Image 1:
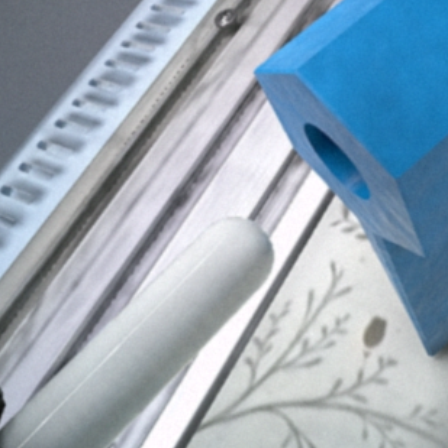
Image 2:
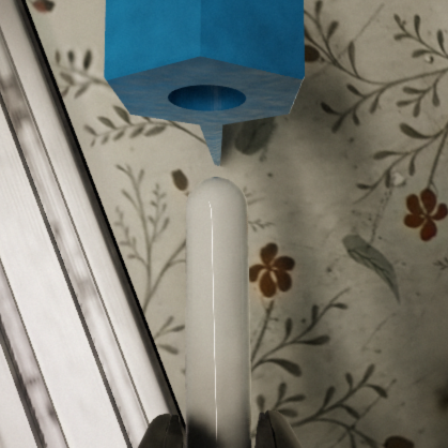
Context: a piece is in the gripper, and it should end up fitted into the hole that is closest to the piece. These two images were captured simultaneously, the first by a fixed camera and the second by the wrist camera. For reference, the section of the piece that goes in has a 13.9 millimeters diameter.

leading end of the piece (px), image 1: (262, 228)
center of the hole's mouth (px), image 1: (336, 161)
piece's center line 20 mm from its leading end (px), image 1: (176, 315)
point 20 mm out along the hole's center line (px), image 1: (248, 236)
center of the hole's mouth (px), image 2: (207, 99)
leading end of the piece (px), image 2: (216, 176)
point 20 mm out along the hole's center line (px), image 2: (206, 189)
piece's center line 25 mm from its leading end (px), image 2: (217, 293)
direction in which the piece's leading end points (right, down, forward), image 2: [-0.01, -1.00, -0.05]
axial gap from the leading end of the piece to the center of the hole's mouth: 17.5 mm
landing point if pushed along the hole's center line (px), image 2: (216, 96)
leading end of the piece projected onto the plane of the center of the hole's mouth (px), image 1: (341, 162)
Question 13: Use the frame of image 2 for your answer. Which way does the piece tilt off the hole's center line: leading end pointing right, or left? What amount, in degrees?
0 deg
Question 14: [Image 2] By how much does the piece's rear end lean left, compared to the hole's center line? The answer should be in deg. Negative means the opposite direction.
0
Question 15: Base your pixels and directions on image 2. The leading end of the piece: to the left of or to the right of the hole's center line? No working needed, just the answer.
right
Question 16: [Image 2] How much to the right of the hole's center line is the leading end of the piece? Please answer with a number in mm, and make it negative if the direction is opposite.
+2.1
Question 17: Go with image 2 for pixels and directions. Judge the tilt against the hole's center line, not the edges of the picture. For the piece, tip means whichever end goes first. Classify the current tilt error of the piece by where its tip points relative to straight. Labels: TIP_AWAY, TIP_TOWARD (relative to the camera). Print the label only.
TIP_TOWARD
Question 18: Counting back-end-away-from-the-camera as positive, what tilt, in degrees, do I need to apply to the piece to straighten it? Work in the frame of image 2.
-8 degrees
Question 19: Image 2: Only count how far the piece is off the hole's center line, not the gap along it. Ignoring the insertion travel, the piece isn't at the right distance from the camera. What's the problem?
It's too close to the camera.
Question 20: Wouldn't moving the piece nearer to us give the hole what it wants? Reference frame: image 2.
No
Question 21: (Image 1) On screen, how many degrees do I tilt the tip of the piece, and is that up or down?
5°, down
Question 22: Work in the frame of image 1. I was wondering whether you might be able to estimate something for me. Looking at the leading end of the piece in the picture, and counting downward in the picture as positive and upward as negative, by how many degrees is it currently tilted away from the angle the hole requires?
-5°
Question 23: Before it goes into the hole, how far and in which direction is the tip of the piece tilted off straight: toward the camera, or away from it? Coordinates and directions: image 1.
6° toward the camera
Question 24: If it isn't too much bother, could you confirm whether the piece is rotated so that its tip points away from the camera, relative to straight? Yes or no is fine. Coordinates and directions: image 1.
No
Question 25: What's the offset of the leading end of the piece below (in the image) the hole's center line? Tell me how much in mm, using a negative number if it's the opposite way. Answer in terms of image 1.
+0.6
